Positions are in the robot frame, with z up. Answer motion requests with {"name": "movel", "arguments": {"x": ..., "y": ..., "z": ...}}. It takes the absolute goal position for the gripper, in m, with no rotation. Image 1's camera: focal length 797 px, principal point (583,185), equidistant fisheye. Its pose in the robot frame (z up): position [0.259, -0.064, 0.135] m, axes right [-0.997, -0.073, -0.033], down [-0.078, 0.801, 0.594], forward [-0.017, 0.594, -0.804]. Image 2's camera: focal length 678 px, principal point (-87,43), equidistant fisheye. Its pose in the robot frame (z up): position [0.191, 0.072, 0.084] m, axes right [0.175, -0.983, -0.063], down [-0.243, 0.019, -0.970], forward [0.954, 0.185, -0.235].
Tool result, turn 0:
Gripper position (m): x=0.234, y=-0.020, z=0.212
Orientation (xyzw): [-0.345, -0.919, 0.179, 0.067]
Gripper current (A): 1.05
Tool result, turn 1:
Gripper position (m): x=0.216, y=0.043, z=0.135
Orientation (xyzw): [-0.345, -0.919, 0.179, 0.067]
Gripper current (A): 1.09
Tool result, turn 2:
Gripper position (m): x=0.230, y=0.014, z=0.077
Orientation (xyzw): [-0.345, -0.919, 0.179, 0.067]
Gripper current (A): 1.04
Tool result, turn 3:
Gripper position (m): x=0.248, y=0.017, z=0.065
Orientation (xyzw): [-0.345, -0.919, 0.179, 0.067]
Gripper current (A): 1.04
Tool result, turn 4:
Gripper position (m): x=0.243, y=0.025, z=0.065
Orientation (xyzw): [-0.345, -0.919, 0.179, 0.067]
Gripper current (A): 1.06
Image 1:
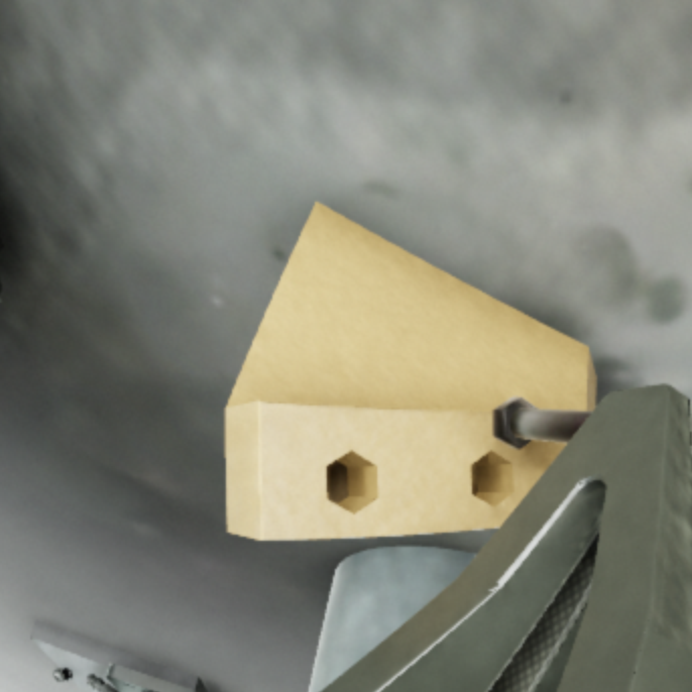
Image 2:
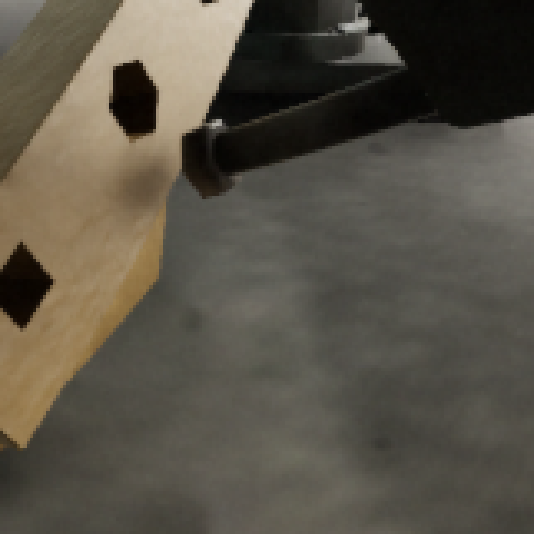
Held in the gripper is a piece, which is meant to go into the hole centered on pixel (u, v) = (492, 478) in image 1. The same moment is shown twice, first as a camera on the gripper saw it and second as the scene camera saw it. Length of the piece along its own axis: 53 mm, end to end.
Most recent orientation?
[-0.345, -0.919, 0.179, 0.067]
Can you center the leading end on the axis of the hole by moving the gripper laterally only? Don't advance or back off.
{"name": "movel", "arguments": {"x": 0.243, "y": 0.030, "z": 0.074}}
